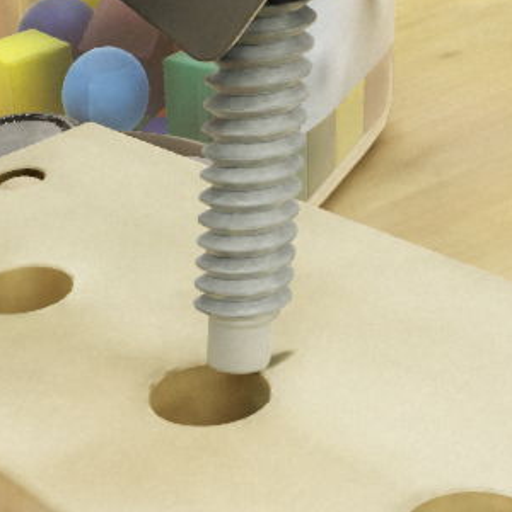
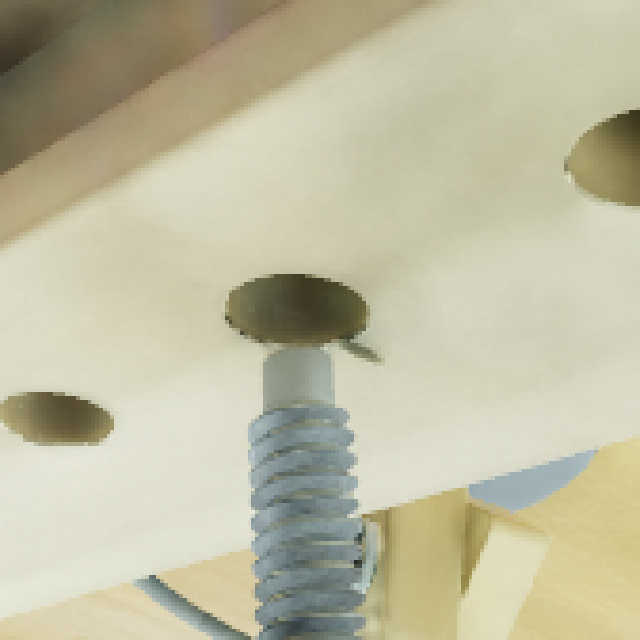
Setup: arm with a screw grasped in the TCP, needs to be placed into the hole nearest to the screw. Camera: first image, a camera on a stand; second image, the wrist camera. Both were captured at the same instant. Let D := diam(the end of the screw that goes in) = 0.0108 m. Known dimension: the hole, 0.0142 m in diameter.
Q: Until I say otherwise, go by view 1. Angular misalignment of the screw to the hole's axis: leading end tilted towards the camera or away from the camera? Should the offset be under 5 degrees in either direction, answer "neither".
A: Towards
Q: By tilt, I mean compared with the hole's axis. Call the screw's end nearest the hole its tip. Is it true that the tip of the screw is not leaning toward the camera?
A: No
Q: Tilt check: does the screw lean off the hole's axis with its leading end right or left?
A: Left
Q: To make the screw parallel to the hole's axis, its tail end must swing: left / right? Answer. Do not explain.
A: Left
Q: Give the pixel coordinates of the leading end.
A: x=237, y=363
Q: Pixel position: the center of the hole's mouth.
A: x=209, y=392
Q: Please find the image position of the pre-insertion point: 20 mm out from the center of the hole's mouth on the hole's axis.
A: x=201, y=233
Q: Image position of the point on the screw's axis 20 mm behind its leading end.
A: x=249, y=190
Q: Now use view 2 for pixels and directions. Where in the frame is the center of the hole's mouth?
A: x=295, y=312
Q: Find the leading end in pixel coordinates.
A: x=296, y=359
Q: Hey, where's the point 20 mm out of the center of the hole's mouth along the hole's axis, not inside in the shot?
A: x=277, y=492
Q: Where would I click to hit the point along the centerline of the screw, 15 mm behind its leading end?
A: x=304, y=497
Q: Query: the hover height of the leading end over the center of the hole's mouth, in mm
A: 3.4
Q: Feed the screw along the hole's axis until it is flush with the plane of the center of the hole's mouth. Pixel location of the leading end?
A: x=299, y=329
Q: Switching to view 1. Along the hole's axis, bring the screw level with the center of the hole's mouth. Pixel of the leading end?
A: x=238, y=389
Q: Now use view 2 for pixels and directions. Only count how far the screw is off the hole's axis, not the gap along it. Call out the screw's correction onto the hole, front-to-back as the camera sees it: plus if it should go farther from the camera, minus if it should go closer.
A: -3.4 mm
